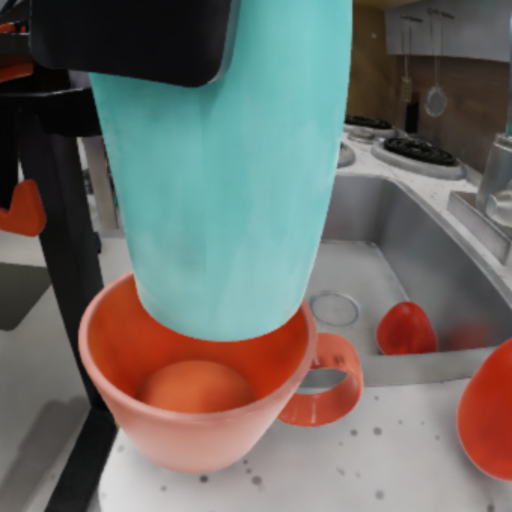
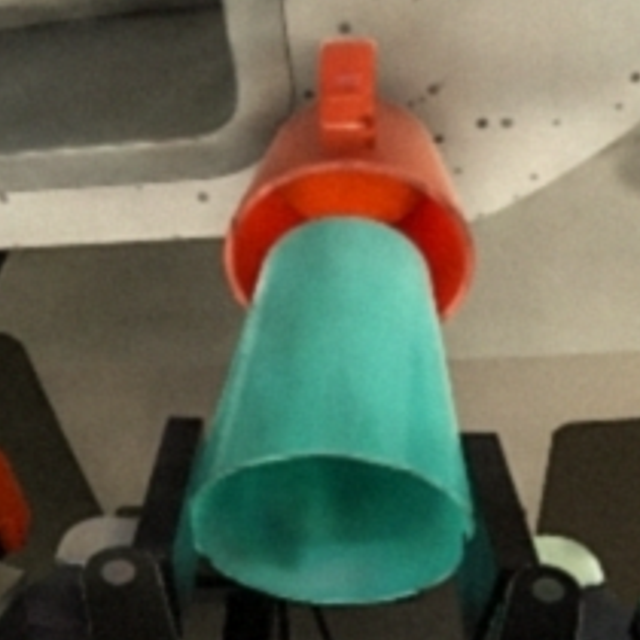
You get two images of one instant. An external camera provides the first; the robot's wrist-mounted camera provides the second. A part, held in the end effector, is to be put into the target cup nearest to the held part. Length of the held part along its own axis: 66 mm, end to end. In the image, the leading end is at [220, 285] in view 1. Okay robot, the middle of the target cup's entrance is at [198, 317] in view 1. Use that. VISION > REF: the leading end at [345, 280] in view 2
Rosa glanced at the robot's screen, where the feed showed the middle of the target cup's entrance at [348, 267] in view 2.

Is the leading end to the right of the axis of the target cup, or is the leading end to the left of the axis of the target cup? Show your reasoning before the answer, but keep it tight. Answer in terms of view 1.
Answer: Leading end at [220, 285], target cup at [198, 317]
Gap along the axis ≈ 10.2 mm
Pushed straight in, it lands at [218, 319]
Its miss has a component of 20.5 px to the right
Scale that way ≈ 4.13 px/mm
Offset = 20.5 / 4.13 = 5.0 mm
Answer: right
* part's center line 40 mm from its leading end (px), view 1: [220, 95]
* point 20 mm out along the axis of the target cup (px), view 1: [198, 245]
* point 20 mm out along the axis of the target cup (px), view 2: [345, 328]
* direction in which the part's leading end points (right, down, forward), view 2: [0.01, -0.63, 0.78]
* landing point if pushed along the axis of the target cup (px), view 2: [347, 250]
